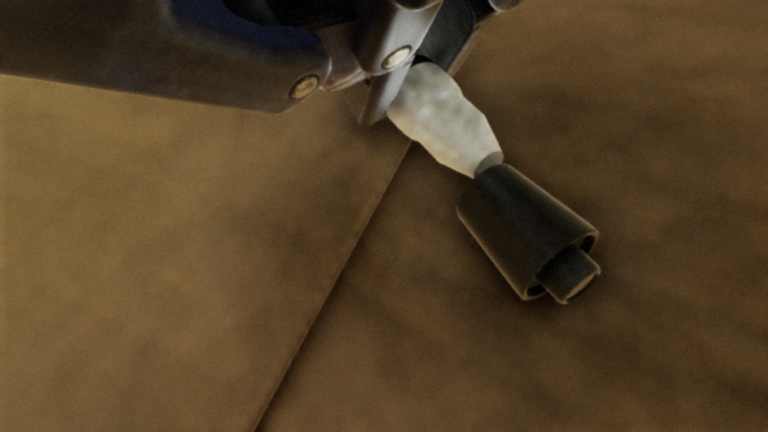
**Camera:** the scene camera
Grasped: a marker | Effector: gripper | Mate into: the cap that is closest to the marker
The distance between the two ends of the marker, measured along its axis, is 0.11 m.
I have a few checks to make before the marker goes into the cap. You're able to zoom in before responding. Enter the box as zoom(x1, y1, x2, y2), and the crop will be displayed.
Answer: zoom(380, 90, 570, 280)
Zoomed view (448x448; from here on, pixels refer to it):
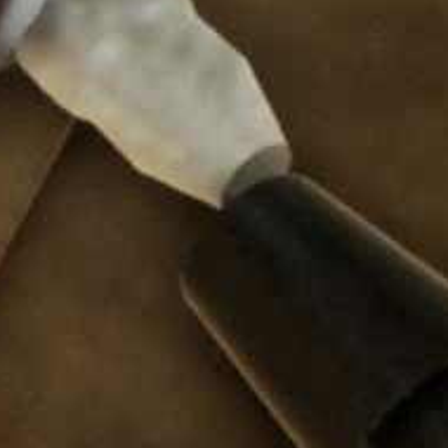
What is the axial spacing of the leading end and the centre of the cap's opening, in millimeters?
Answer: 3.2 mm
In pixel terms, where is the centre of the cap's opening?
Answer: (247, 240)
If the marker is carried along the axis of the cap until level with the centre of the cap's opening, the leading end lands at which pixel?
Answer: (279, 201)
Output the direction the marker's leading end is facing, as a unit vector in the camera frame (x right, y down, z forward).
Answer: [0.52, 0.67, -0.53]
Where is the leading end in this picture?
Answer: (256, 179)
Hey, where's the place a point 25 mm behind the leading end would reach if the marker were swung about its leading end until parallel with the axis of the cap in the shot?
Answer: (99, 33)
